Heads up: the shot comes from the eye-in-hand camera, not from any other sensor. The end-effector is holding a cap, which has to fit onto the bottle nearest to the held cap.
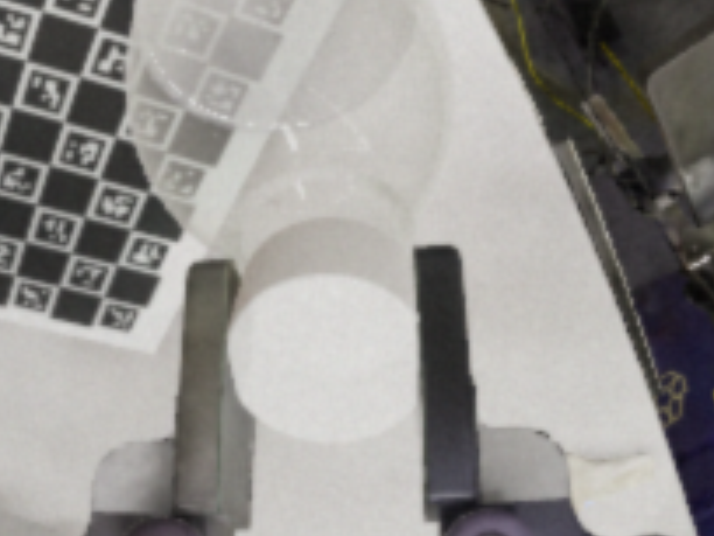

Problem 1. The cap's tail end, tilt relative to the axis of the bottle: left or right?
left

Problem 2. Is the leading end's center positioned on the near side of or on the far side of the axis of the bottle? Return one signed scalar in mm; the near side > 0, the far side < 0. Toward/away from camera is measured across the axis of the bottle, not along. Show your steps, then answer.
Leading end at (331, 301), bottle at (321, 250)
Gap along the axis ≈ 11.2 mm
Pushed straight on, it lands at (322, 252)
Its miss has a component of 2.0 px to the far side
Scale that way ≈ 4.16 px/mm
Offset = 2.0 / 4.16 = 0.5 mm
=> -0.5

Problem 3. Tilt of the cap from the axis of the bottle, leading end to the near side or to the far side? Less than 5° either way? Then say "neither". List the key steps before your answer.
If it were straight, the cap would be seen about 49° from end-on
It's seen about 31° from end-on
Its tail end leans 49 - 31 = 18° to the near side, so its leading end points to the far side
=> far side

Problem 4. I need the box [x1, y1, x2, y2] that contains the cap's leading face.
[240, 217, 424, 376]

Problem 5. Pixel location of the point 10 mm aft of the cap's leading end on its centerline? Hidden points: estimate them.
(329, 336)

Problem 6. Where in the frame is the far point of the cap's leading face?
(341, 376)

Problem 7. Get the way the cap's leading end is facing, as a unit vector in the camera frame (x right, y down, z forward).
[0.07, -0.51, 0.86]

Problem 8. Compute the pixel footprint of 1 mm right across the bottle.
5.9

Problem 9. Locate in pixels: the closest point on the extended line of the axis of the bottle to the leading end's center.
(331, 299)

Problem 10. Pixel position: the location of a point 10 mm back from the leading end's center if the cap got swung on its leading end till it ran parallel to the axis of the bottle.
(341, 351)
